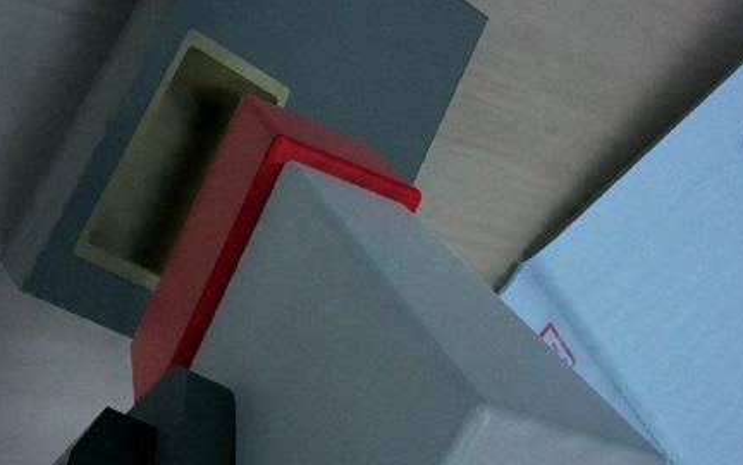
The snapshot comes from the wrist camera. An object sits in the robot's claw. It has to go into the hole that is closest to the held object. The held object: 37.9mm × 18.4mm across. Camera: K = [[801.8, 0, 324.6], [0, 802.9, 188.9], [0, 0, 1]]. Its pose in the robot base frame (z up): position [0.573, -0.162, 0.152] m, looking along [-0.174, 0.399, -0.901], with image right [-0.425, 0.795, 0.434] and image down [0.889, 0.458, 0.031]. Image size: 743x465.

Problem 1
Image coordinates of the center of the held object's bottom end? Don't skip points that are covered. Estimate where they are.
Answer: [247, 245]
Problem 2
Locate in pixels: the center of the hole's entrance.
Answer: [187, 166]
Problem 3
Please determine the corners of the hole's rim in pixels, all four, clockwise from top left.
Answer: [190, 43], [279, 98], [184, 288], [85, 241]
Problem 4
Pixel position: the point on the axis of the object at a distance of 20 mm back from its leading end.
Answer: [278, 315]
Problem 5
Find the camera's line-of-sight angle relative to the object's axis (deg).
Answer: 25
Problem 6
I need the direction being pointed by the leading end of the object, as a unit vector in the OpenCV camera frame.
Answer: [-0.26, -0.32, 0.91]
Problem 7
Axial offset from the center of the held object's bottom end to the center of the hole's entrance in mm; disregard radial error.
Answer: 38 mm
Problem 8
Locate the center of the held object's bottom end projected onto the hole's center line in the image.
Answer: [267, 168]
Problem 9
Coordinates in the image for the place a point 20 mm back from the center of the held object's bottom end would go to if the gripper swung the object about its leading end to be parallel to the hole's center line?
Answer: [309, 262]
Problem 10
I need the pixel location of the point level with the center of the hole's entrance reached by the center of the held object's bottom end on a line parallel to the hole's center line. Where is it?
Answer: [171, 225]
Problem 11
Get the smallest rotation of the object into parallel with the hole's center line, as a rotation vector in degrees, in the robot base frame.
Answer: [0, -19, 0]
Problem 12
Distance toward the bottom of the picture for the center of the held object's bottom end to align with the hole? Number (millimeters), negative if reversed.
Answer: -11
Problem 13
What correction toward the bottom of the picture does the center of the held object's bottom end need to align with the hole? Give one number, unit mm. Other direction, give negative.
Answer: -11
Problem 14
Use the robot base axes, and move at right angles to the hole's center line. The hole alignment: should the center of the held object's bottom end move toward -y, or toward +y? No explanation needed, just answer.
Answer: -y
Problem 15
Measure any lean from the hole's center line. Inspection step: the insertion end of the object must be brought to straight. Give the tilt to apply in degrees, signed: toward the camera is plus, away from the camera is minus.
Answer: 7°
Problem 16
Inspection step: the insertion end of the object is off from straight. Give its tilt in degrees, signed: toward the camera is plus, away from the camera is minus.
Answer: -7°
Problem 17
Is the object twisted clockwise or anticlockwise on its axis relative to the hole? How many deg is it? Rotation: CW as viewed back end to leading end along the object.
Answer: 8° anticlockwise
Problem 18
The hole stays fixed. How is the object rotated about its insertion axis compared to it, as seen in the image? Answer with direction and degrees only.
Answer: counterclockwise 8 degrees
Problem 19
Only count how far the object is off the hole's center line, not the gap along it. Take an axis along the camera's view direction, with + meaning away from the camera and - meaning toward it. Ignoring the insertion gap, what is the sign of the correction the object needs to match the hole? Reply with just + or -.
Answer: +
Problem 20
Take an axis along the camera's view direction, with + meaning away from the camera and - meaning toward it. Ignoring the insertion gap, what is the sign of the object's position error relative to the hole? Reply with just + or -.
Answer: -
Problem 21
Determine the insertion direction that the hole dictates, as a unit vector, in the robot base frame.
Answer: [0.00, 0.00, -1.00]
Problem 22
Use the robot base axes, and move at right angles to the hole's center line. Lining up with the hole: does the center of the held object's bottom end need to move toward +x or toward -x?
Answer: -x
